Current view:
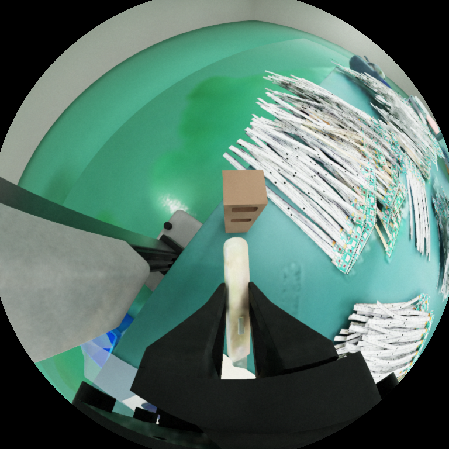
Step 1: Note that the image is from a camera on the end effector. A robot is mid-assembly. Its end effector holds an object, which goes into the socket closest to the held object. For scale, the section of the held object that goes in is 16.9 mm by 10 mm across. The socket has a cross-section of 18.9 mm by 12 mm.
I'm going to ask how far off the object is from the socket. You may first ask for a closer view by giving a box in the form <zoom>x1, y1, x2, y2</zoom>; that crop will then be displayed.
<zoom>180, 180, 330, 330</zoom>
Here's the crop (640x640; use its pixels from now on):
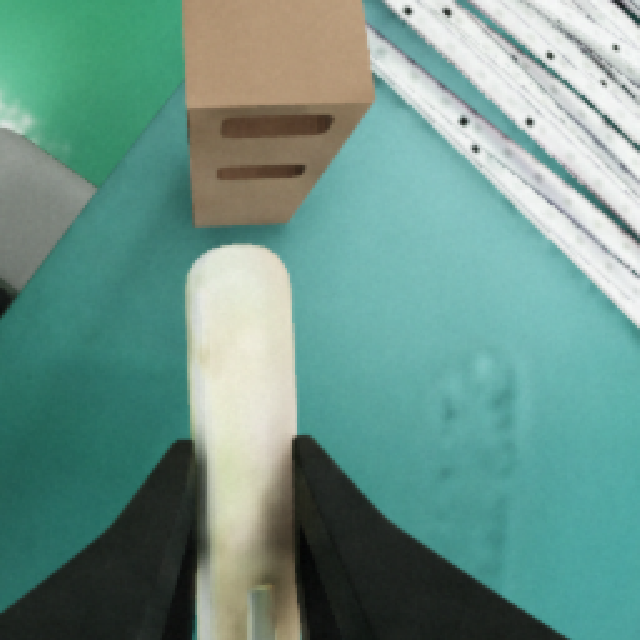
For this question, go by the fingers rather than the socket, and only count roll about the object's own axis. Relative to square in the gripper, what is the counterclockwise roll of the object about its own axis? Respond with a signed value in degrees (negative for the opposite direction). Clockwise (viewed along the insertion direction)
-23
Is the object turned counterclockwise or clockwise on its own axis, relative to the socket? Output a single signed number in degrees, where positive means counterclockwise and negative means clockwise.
-20
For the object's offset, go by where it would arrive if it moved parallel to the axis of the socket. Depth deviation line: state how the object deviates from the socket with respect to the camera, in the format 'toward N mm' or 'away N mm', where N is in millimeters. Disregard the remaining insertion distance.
away 3.4 mm
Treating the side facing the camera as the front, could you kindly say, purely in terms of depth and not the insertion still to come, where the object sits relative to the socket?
Behind it
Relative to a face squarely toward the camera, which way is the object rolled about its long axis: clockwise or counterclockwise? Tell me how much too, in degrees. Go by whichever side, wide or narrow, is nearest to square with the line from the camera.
24° clockwise
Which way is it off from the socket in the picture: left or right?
Left
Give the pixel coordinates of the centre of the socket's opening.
(276, 126)
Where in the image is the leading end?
(236, 246)
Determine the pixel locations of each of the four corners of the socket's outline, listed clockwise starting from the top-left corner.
(222, 117), (338, 113), (325, 135), (220, 138)
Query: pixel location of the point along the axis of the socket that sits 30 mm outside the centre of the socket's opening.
(288, 305)
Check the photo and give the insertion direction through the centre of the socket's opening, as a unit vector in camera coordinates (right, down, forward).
[-0.04, -0.98, 0.21]
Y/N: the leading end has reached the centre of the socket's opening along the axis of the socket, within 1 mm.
no
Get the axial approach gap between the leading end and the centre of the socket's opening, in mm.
19.4
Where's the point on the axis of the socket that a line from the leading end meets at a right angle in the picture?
(284, 240)
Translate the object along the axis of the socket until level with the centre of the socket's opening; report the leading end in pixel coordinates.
(230, 135)
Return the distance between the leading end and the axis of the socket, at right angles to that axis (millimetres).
8.7
